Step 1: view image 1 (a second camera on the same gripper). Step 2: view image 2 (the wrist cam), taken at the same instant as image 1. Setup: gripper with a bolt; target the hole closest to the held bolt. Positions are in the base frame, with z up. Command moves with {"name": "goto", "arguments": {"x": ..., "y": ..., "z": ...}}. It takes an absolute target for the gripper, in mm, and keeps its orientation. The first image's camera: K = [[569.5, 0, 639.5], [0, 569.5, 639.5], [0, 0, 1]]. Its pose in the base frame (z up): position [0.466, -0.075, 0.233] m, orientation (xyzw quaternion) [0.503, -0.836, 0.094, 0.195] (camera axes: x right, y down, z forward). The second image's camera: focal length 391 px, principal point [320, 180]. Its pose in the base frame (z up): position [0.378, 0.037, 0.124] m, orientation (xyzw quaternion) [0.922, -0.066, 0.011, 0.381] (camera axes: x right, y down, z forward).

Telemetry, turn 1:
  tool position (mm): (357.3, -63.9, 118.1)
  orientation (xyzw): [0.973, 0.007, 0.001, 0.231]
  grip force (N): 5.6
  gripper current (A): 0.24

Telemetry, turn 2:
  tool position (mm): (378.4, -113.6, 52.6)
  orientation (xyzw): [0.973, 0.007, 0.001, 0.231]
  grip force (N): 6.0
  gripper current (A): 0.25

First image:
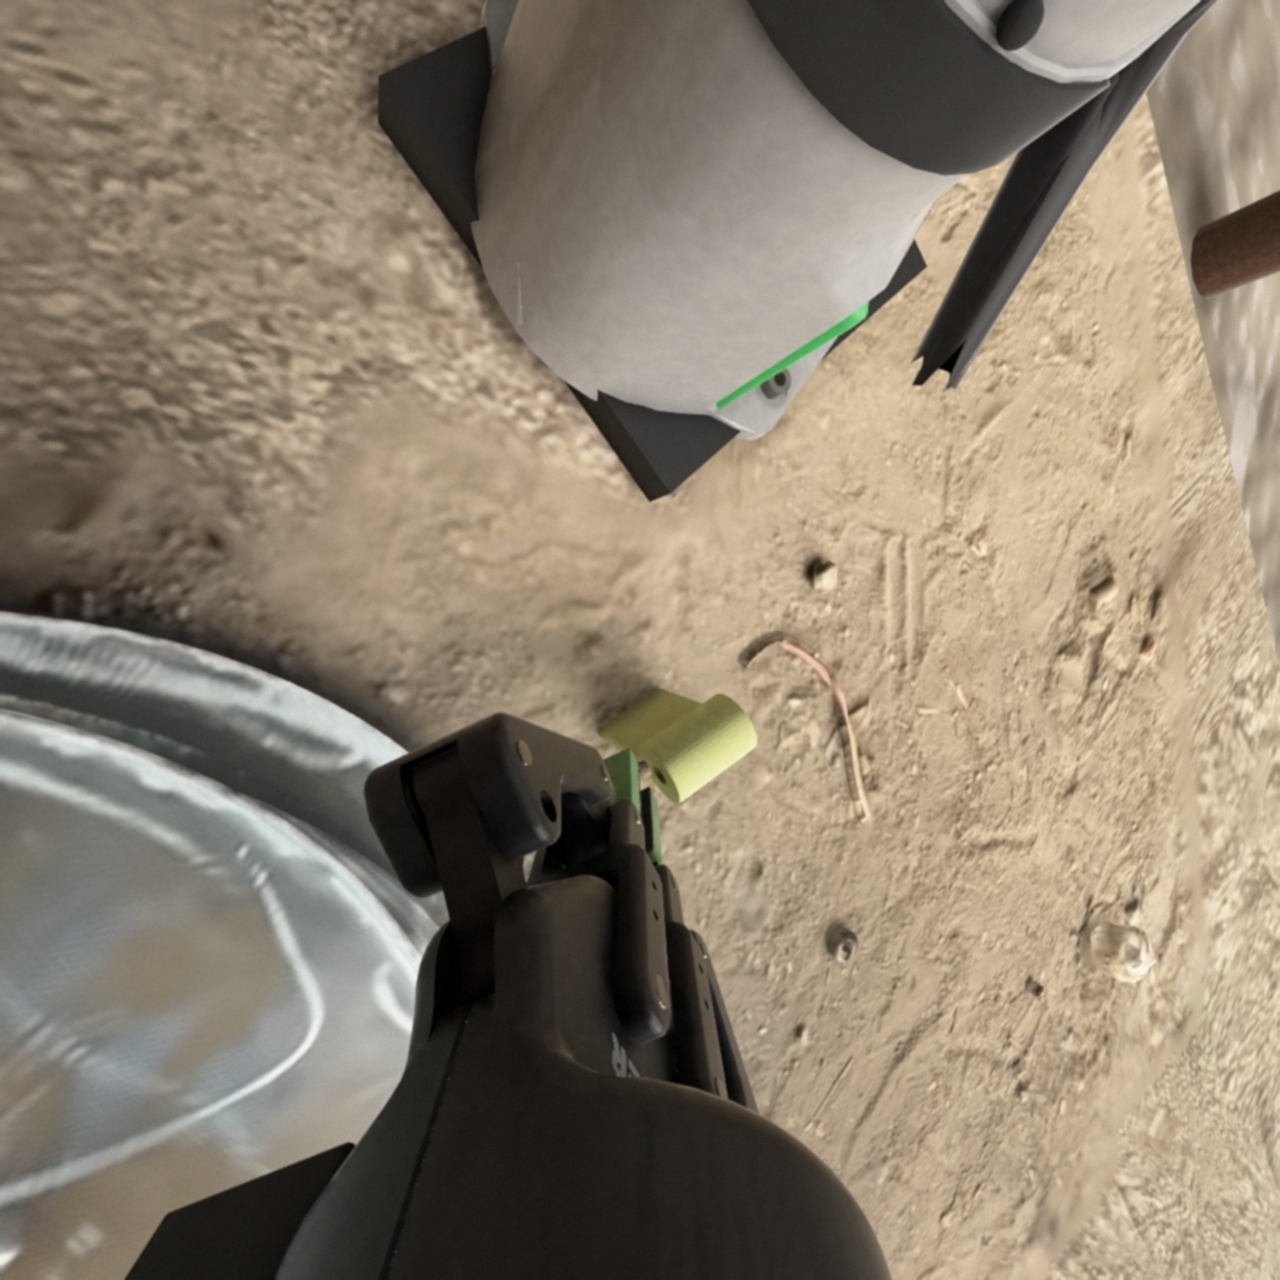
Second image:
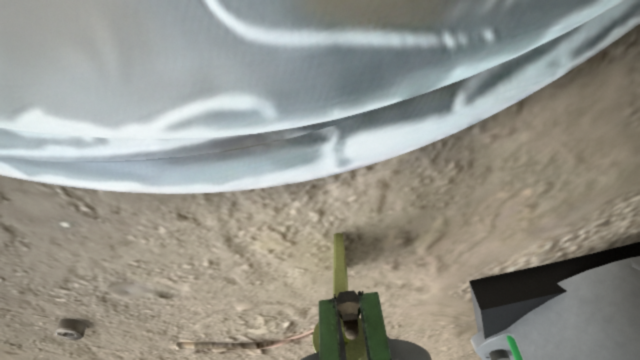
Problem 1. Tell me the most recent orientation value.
[0.973, 0.007, 0.001, 0.231]
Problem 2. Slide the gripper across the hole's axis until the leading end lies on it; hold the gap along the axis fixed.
{"name": "goto", "arguments": {"x": 373.4, "y": -113.6, "z": 52.5}}
